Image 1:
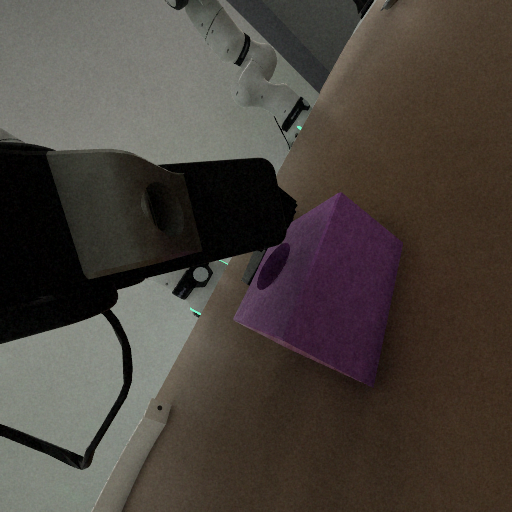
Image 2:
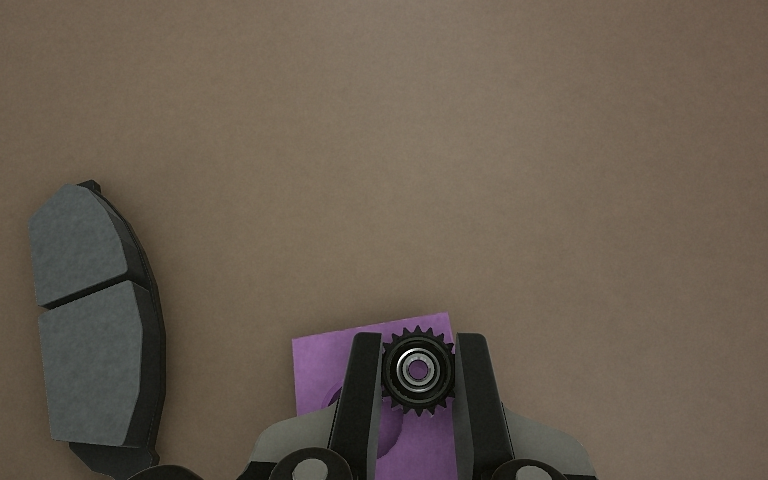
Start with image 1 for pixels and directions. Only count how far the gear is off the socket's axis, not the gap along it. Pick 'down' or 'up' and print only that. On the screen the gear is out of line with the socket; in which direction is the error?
up

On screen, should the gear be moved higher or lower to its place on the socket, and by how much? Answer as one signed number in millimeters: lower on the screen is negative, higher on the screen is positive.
-12.6 mm

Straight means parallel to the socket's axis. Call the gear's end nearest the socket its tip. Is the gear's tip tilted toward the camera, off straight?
No.

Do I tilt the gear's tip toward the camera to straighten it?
Yes.

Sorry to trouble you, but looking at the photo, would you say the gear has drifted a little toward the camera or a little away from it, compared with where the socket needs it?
toward

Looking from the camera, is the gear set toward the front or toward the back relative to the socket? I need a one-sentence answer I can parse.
It is set toward the front.

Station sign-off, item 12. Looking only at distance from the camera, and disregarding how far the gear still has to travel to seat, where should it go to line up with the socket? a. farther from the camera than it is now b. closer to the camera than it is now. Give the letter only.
a
